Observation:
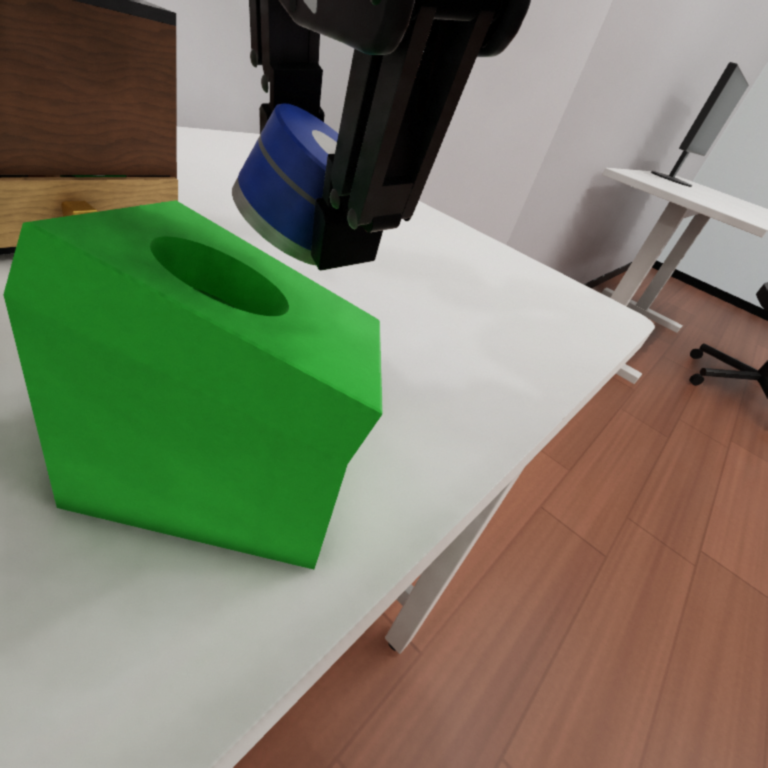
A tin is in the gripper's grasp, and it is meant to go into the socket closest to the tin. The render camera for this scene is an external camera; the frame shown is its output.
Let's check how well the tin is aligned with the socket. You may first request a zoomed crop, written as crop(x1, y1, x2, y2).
crop(70, 70, 410, 410)
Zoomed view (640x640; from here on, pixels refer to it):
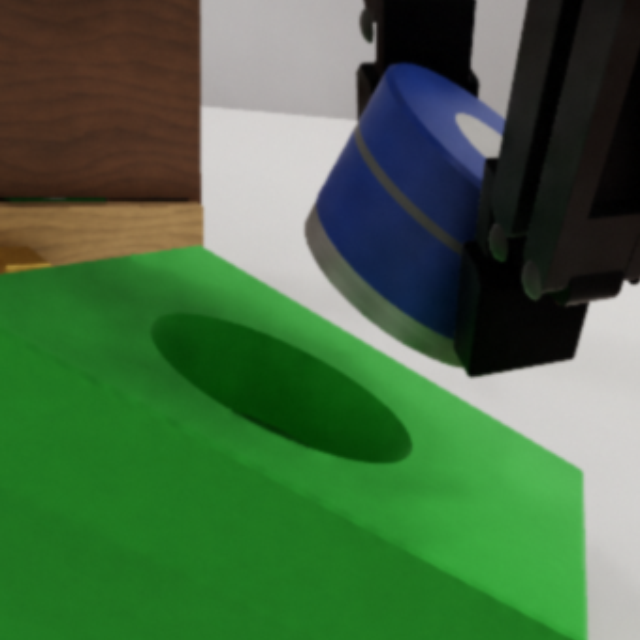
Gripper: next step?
Tilt the tin's tail end 5.5° left and 14.0° away from the camera, pivoting on its leading end. Shift the tin 9.9 mm left and 8.1 mm towards the camera. Then guide it straight in.
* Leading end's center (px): [409, 288]
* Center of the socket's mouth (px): [291, 387]
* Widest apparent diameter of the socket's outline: 289 px
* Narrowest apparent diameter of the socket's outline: 87 px
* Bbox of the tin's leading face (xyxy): [304, 208, 502, 370]
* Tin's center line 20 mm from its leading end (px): [475, 189]
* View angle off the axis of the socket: 71.1°
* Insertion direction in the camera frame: [-0.52, 0.78, 0.35]
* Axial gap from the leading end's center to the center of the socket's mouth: 22.3 mm
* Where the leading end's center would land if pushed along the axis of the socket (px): [353, 401]
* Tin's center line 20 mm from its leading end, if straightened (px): [466, 176]
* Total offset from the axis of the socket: 12.8 mm
